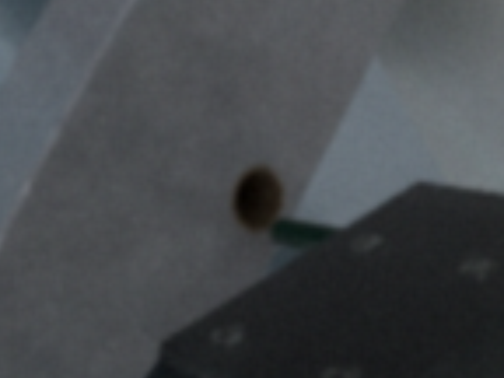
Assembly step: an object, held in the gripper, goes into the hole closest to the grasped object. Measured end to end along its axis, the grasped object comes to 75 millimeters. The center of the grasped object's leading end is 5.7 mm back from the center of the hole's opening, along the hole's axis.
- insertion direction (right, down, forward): [-0.69, -0.22, 0.69]
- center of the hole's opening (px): [258, 199]
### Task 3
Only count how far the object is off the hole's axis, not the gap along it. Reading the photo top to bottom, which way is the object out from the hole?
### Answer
Toward the bottom
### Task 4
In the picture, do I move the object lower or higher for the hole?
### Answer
Move it higher in the picture.
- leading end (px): [277, 231]
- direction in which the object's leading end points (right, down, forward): [-0.70, -0.15, 0.70]
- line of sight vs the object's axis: 42°
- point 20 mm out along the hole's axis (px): [347, 227]
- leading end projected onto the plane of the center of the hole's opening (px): [254, 223]
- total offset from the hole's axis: 4 mm
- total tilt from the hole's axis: 4°
